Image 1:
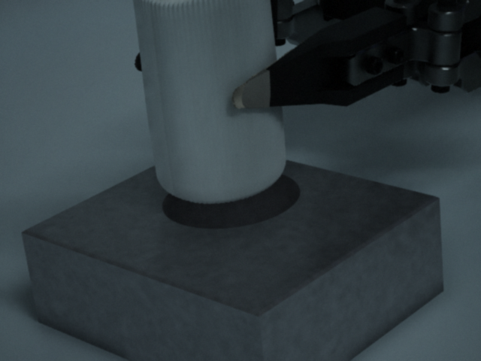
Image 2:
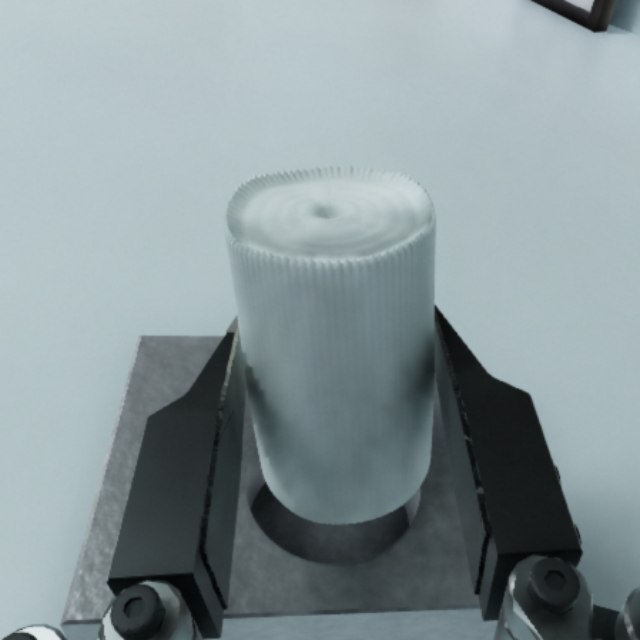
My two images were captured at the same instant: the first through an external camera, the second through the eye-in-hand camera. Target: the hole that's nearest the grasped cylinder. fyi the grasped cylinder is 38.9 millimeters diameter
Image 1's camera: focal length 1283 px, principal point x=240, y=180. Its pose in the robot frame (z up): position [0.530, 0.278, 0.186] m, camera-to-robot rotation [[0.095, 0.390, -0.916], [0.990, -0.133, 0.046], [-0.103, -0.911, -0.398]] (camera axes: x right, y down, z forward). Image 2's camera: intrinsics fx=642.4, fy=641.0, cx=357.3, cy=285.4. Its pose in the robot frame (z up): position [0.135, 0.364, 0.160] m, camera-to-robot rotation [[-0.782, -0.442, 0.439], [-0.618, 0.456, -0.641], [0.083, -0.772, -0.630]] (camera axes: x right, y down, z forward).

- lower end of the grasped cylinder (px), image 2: x=345, y=456
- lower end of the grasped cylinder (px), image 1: x=222, y=171
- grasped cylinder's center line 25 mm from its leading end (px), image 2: x=340, y=372
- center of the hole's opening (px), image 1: x=231, y=197
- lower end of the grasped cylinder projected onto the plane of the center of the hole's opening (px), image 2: x=343, y=477
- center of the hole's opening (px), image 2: x=333, y=478
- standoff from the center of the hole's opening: 8.0 mm
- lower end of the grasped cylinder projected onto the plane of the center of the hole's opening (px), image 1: x=225, y=196

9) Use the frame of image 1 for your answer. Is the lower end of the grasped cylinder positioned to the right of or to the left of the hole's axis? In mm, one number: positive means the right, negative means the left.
-1.7

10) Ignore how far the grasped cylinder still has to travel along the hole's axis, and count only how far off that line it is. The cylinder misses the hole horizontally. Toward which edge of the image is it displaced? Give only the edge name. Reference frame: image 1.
left

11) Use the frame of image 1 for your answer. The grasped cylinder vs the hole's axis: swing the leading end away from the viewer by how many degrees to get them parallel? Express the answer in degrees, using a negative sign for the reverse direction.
-8.8

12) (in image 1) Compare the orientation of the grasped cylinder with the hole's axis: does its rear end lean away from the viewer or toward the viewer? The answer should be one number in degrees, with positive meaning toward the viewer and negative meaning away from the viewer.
8.8
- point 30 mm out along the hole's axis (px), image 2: x=342, y=392

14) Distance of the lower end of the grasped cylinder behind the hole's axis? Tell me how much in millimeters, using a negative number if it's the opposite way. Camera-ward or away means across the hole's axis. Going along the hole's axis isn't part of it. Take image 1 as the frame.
1.4

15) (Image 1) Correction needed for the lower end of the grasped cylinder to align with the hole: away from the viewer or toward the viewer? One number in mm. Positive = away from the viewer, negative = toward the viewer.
-1.4

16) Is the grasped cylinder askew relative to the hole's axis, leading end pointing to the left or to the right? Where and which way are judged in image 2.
right

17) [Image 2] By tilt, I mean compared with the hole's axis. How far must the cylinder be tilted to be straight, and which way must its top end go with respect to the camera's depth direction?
5.1 degrees, top end toward the camera

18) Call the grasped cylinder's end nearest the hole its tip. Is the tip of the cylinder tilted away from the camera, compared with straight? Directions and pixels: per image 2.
No
